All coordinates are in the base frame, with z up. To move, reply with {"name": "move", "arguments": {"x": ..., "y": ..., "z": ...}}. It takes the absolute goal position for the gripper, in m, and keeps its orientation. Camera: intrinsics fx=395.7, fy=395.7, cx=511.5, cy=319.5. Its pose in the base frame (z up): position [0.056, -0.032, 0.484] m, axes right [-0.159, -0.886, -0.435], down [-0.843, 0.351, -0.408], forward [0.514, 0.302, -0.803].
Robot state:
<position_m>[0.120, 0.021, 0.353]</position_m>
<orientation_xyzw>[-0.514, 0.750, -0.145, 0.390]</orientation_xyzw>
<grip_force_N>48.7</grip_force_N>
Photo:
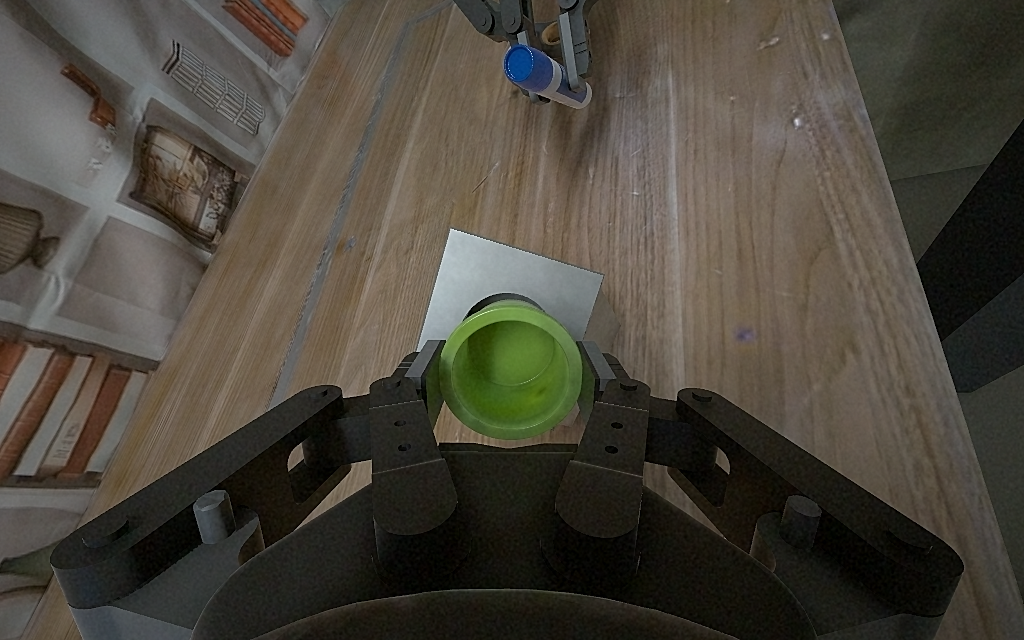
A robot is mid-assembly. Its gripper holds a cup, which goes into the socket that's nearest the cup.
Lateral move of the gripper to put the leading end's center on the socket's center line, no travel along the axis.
{"name": "move", "arguments": {"x": 0.120, "y": 0.023, "z": 0.354}}

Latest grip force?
48.7 N

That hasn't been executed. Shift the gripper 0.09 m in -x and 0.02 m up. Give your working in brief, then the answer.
Now at [0.120, 0.021, 0.353]
Move by [-0.090, 0.000, 0.020]
x: 0.120 - 0.090 = 0.030
y: 0.021 + 0.000 = 0.021
z: 0.353 + 0.020 = 0.373
Answer: {"name": "move", "arguments": {"x": 0.030, "y": 0.021, "z": 0.373}}
